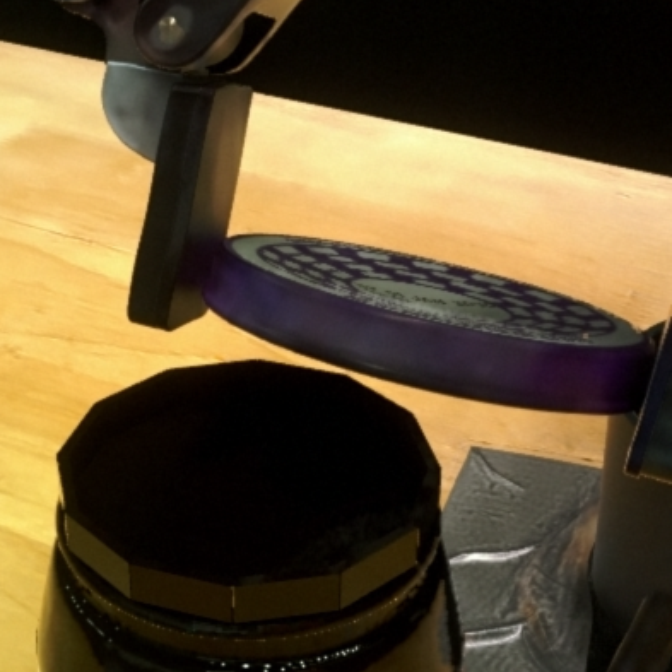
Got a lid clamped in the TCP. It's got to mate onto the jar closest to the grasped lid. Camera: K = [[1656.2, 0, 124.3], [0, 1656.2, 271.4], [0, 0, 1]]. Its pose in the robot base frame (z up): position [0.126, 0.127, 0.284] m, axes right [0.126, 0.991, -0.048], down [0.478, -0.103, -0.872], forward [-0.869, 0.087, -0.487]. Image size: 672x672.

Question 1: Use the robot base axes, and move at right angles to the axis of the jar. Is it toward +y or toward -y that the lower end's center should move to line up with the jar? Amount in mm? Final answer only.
-y, 25.9 mm
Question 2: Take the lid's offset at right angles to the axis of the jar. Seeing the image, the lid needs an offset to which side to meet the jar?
The left
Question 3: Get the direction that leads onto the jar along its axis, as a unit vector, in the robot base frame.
[0.00, 0.00, -1.00]
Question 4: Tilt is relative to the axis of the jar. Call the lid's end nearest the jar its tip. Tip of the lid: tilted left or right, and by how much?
Left by 11.9°
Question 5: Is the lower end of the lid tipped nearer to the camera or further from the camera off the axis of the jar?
Nearer
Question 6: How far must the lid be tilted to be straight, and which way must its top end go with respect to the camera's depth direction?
20.7 degrees, top end toward the camera
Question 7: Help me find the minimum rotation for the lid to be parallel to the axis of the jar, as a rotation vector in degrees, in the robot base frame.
[17, 17, 0]
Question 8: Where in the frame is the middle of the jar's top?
(246, 461)
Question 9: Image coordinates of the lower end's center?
(419, 344)
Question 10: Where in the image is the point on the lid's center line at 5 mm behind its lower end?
(427, 312)
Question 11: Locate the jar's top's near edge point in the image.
(235, 587)
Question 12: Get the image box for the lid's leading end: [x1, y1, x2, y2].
[202, 284, 645, 417]
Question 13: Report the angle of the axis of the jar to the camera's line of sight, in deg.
54.2°
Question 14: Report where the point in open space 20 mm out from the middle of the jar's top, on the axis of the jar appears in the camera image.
(244, 353)
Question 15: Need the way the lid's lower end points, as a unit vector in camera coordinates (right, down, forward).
[-0.20, 0.96, 0.17]
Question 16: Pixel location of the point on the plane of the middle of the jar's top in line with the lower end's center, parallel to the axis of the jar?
(414, 459)
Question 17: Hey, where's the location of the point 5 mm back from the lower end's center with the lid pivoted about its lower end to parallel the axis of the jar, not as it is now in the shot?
(420, 315)
